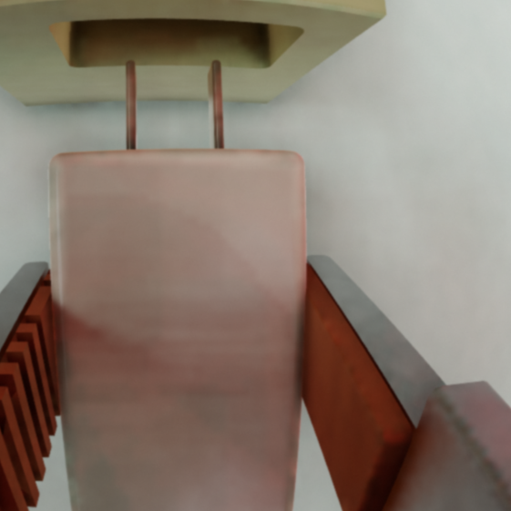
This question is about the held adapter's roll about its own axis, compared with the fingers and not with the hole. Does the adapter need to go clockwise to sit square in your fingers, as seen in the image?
No
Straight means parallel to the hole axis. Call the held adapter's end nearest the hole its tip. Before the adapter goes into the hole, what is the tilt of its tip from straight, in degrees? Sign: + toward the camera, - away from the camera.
-4°
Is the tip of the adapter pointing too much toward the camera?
No
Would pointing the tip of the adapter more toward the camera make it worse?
No
